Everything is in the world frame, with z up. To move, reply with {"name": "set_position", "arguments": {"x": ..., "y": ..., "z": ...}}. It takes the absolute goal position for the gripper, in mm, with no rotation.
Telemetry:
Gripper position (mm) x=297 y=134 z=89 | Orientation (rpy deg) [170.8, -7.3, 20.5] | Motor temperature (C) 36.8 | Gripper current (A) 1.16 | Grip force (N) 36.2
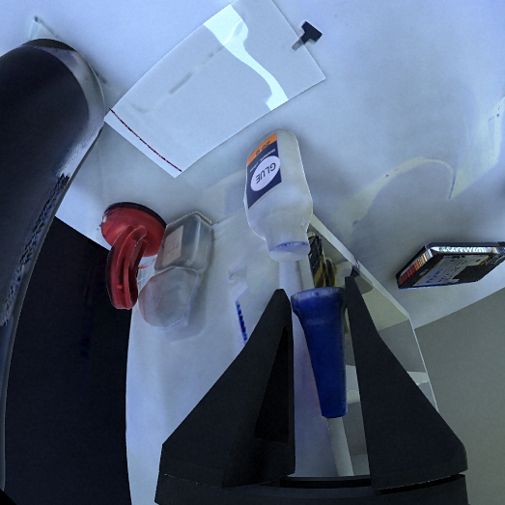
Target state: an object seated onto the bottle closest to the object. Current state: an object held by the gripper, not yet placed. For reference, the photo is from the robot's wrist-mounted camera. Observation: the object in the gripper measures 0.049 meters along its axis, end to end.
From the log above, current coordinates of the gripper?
x=297 y=134 z=89
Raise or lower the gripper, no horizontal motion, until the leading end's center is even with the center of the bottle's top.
{"name": "set_position", "arguments": {"x": 297, "y": 134, "z": 69}}
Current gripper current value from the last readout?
1.16 A
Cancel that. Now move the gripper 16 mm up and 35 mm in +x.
{"name": "set_position", "arguments": {"x": 332, "y": 134, "z": 105}}
